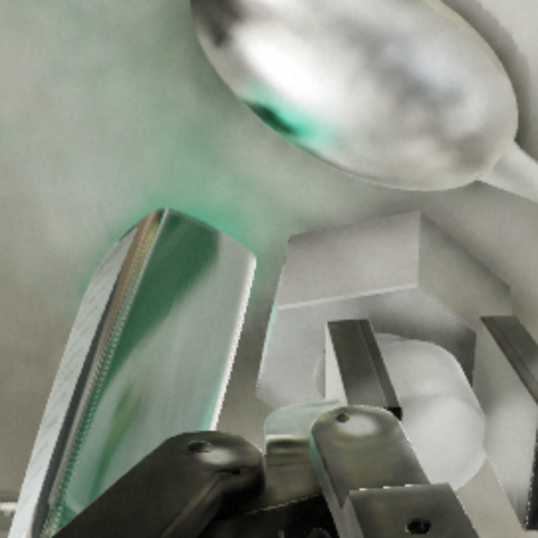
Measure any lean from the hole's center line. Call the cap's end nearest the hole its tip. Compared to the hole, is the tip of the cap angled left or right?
Left.

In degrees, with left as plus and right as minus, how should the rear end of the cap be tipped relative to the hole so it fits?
+14°

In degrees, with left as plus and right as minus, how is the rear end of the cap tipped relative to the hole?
-14°

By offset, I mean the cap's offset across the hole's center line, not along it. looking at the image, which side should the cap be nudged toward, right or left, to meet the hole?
left

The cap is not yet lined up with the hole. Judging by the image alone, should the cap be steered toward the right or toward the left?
Toward the left

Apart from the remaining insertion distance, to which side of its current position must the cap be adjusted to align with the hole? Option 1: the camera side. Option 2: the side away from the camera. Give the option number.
2

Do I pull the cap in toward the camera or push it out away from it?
Push it out away from the camera, 1.4 mm.

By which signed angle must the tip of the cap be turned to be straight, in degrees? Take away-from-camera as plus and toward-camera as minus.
-17°

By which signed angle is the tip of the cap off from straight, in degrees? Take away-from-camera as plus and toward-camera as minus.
+17°
